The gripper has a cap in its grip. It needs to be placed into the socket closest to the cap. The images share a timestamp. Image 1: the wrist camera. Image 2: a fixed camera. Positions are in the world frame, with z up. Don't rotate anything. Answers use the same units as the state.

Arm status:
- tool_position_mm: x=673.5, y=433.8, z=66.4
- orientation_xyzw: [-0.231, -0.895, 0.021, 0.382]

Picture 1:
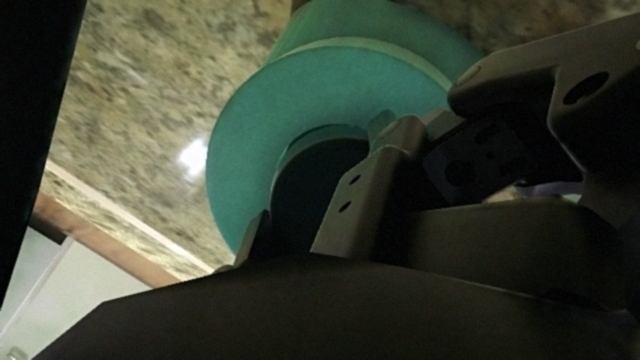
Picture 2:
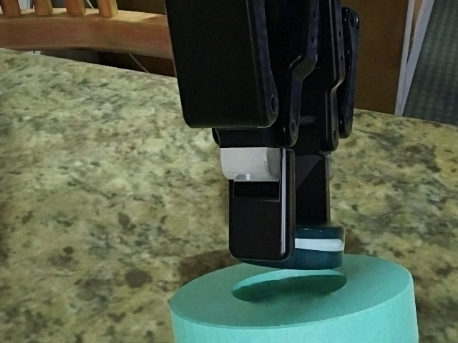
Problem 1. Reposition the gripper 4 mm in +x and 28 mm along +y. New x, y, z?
x=677.5, y=461.8, z=66.4
